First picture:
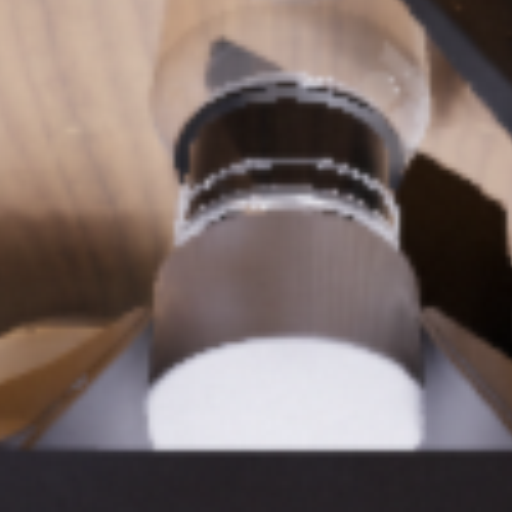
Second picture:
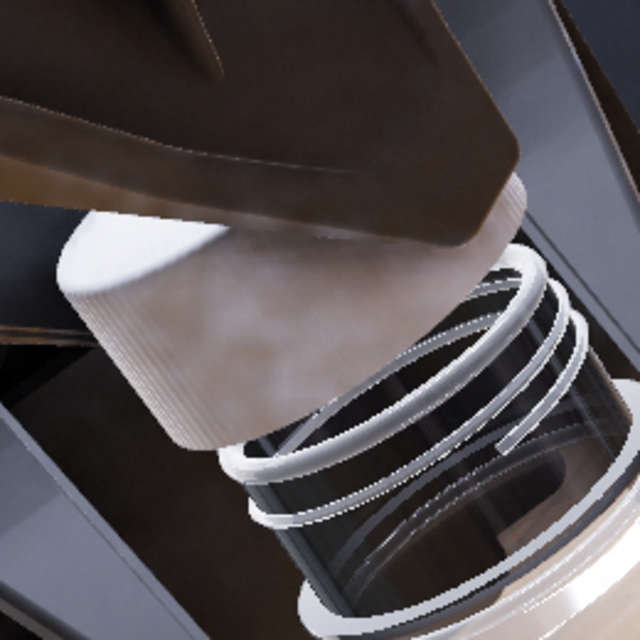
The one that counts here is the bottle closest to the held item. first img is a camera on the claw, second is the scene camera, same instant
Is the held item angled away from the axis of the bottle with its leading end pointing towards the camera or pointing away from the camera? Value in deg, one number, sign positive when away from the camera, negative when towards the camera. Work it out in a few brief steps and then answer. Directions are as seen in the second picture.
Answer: If it were straight, the held item would be seen about 74° from end-on
It's seen about 73° from end-on
Its back end leans 74 - 73 = 1° towards the camera, so its leading end points away from the camera
Final answer: 1
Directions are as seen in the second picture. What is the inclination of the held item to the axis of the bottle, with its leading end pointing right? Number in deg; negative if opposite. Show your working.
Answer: Leading end at (348, 315)
10 mm back along its center line: (281, 224)
If it were straight, that would be at (286, 220)
The difference has a component of 6.1 px left
At about 11.75 px/mm, that's 6.1 / 11.75 = 0.5 mm
Its back end leans asin(0.5 / 10) = 3° that way, so its leading end points right
Final answer: 3
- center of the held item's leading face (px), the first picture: (291, 292)
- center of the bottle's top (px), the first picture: (287, 265)
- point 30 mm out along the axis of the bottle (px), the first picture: (283, 499)
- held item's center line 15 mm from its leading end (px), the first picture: (292, 400)
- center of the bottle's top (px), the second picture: (374, 351)
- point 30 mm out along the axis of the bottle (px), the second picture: (187, 64)
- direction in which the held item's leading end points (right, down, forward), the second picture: [0.56, 0.76, 0.32]
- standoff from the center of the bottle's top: 3.8 mm
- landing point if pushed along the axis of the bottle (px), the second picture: (371, 350)
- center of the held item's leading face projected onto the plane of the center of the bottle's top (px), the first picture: (292, 267)
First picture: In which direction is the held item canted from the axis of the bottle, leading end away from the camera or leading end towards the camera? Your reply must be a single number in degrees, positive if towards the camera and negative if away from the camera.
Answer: -3
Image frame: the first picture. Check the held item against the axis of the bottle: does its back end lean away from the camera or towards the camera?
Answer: towards
